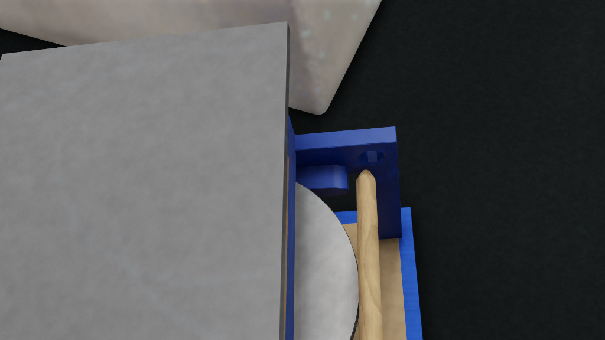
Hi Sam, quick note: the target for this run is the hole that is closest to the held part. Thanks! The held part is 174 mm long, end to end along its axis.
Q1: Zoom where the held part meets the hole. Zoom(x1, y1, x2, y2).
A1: zoom(300, 110, 420, 230)
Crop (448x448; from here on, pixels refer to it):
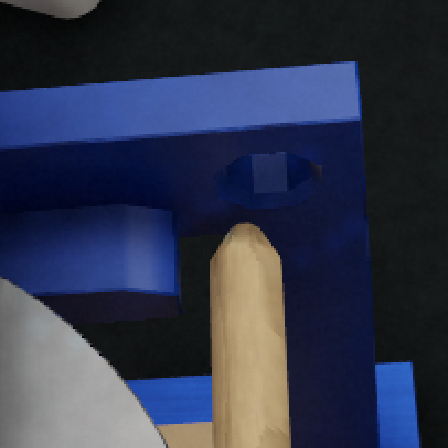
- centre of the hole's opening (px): (269, 180)
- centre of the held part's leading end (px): (244, 231)
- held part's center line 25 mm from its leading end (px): (250, 398)
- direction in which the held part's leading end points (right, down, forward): [0.05, -0.72, 0.69]
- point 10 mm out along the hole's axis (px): (274, 257)
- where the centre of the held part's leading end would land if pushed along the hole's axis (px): (243, 212)
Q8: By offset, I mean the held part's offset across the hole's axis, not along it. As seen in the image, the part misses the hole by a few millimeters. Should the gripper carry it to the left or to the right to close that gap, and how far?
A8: To the right, 3.1 mm
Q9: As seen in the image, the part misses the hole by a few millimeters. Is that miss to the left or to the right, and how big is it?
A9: To the left, 3.1 mm
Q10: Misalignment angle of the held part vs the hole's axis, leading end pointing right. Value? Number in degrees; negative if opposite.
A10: 1
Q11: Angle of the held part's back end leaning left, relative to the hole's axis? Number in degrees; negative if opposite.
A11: 1
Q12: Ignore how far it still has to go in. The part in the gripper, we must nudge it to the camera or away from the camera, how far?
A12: To the camera, 6.9 mm.
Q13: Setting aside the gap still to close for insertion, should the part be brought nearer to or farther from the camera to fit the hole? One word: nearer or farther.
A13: nearer
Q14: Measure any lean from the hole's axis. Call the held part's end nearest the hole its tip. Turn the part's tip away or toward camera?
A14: toward
